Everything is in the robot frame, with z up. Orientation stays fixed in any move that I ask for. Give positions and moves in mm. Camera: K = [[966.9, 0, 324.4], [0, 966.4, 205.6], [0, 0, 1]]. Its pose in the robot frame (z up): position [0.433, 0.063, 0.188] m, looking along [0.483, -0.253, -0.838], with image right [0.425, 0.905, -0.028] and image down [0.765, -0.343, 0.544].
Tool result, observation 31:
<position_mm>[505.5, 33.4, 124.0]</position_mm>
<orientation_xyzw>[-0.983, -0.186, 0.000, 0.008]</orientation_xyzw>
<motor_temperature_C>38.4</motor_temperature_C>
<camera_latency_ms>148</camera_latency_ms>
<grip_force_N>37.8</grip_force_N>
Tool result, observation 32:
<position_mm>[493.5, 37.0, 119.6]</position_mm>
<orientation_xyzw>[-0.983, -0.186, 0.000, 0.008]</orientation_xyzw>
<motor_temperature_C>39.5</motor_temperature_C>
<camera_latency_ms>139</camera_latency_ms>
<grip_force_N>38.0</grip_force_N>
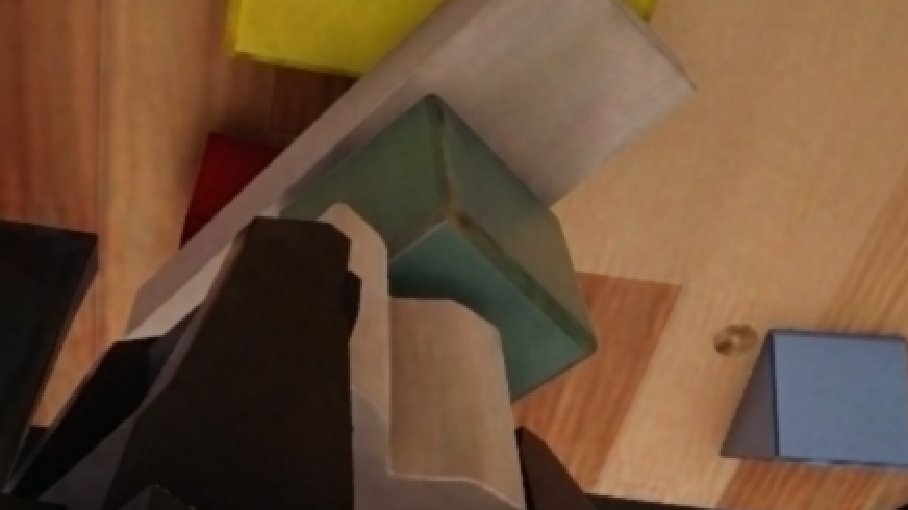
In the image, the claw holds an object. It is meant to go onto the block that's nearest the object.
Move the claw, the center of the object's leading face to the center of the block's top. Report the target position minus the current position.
[12.4, 6.0, -6.6]
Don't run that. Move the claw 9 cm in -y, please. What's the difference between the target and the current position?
[0.0, -90.0, 0.0]
